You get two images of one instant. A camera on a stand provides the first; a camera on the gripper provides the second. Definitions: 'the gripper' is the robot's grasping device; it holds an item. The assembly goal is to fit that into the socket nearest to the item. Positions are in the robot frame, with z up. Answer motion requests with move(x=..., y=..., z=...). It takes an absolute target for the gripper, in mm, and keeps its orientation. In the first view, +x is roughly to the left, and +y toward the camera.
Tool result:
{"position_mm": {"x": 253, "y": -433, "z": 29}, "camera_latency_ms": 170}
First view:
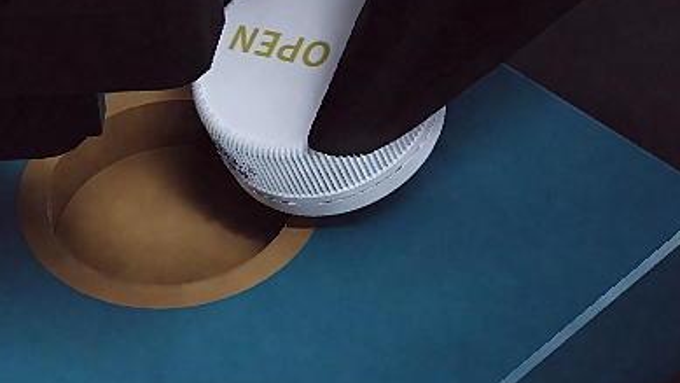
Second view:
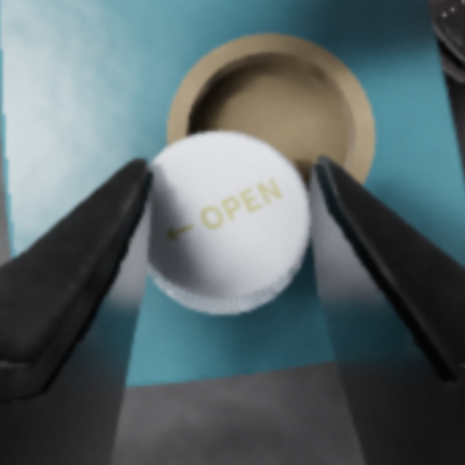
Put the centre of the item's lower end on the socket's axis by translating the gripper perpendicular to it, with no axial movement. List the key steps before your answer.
Now at {"x": 253, "y": -433, "z": 29}
Move by {"x": 22, "y": 0, "z": 0}
x: 253 + 22 = 275
y: -433 + 0 = -433
z: 29 + 0 = 29
Final answer: move(x=275, y=-433, z=29)
